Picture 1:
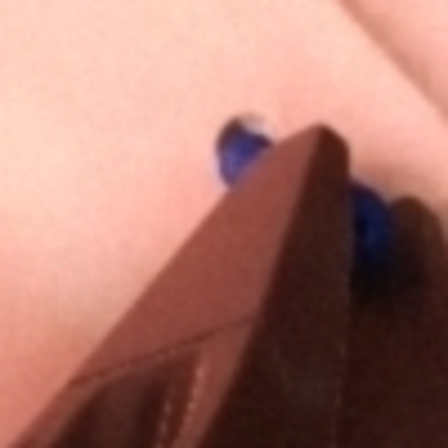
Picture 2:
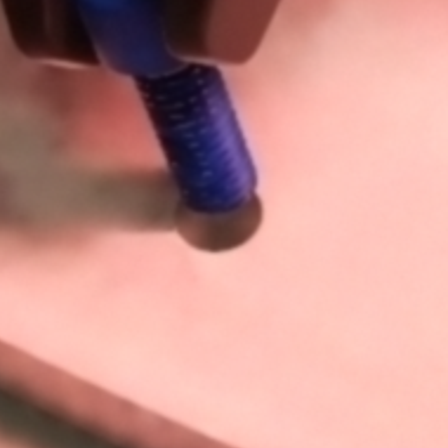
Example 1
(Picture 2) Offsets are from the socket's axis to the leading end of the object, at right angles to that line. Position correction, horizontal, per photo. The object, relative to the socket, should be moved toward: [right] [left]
Left

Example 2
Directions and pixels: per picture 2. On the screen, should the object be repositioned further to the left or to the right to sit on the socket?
It should be repositioned further to the left.

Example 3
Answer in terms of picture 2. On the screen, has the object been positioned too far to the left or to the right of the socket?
It has been positioned too far to the right.

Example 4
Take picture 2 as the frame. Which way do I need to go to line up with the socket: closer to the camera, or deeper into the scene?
Closer to the camera.

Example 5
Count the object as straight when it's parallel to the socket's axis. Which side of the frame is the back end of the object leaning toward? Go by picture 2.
Left

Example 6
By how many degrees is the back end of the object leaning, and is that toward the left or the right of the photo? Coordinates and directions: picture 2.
9°, toward the left.

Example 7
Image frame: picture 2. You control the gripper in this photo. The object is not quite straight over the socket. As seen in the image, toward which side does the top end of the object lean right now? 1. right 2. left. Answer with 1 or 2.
2

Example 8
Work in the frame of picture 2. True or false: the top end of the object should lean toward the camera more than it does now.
True

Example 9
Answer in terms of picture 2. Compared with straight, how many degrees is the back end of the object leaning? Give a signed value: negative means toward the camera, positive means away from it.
+15°
